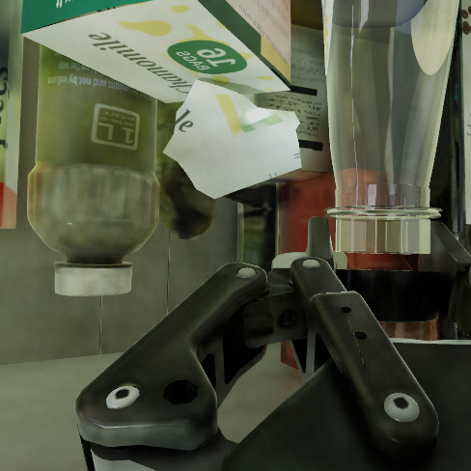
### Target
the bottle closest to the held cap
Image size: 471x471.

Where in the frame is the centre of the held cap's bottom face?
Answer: [379, 270]
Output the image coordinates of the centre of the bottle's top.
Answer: [381, 252]
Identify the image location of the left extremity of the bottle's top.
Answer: [334, 251]
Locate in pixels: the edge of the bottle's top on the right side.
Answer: [429, 253]
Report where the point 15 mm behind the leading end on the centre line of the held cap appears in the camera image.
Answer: [379, 313]
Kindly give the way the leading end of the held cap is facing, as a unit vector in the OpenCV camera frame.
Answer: [0.03, -0.99, 0.12]
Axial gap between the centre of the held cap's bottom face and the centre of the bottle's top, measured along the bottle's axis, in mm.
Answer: 6.3 mm
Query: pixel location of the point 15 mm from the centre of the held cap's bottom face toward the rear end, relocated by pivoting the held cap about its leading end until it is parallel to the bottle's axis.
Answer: [379, 313]
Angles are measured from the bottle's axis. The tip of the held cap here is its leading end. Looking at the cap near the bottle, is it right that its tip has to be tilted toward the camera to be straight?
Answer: Yes
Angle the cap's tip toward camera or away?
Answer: toward
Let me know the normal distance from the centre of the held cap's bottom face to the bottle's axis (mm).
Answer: 8.2 mm
